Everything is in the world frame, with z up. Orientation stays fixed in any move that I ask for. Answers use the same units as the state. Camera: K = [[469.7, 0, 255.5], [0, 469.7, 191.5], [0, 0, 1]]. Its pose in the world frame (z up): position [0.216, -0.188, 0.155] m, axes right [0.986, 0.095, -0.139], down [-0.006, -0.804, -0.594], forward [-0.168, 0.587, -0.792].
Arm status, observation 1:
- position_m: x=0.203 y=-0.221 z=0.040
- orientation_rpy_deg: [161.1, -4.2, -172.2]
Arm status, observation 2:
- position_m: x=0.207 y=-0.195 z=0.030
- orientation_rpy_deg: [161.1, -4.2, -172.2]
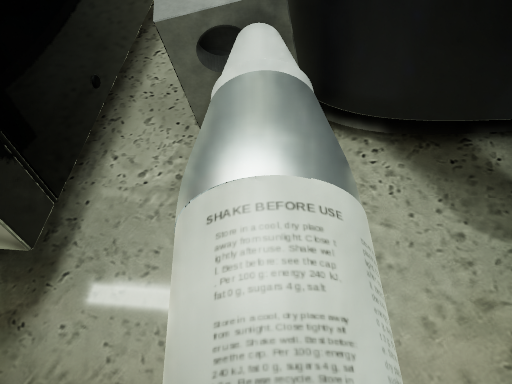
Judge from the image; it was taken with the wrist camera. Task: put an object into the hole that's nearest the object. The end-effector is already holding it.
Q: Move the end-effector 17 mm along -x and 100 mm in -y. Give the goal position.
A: x=0.190 y=-0.295 z=0.030
